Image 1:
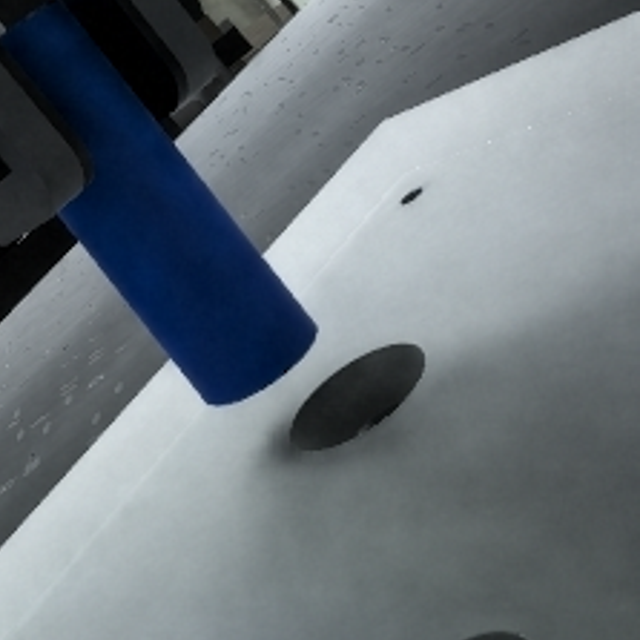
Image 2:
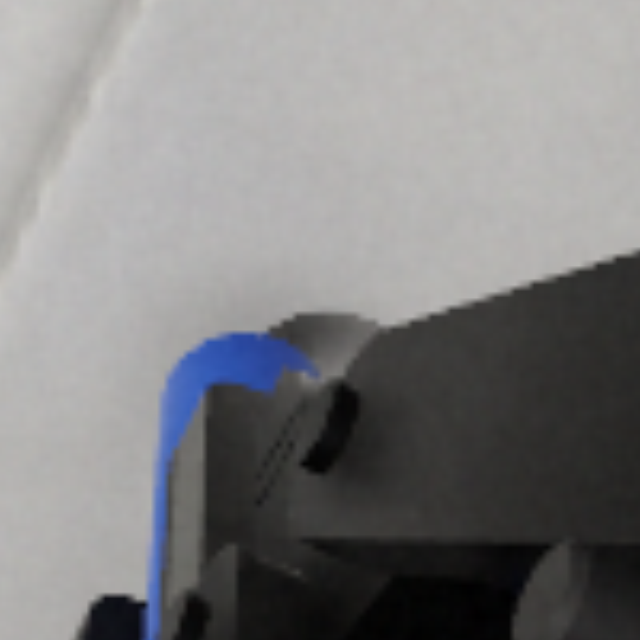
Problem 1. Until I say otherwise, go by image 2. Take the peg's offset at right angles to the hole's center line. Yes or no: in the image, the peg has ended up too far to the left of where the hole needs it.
Yes

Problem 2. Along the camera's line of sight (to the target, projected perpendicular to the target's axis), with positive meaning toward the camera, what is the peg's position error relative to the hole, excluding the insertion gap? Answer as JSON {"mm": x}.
{"mm": 2.1}

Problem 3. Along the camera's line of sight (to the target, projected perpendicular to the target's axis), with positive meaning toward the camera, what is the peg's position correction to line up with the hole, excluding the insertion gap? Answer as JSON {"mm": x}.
{"mm": -2.1}

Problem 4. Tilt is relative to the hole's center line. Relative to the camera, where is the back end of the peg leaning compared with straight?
Toward the camera

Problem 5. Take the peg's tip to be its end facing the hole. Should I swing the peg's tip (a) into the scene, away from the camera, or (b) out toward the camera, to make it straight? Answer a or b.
b
